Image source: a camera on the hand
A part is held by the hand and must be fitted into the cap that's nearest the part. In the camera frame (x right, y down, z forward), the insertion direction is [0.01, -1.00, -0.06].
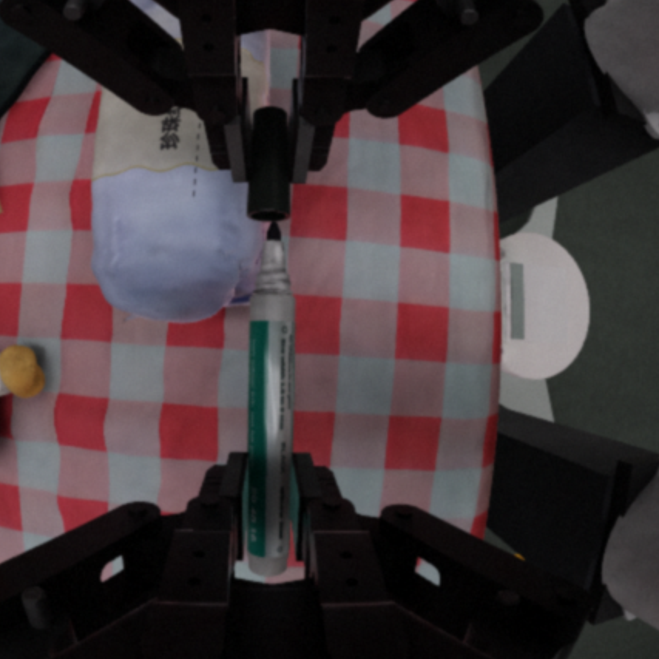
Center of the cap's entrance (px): (268, 216)
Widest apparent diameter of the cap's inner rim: 35 px
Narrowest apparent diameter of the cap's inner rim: 9 px
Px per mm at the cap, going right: 2.7
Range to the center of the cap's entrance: 16.7 cm

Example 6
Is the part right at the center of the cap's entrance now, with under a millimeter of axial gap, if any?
No
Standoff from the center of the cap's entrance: 4 mm
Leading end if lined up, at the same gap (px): (268, 226)
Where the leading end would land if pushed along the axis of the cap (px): (274, 210)
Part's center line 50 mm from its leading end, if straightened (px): (272, 364)

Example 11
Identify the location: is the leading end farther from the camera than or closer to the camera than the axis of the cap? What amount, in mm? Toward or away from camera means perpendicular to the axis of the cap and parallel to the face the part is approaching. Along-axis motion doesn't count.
Closer, 7 mm

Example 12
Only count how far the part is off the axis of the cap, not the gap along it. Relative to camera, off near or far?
Near

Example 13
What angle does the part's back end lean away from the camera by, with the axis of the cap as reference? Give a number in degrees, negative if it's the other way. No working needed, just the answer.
-1

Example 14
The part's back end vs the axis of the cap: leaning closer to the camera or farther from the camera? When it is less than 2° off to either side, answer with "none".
none
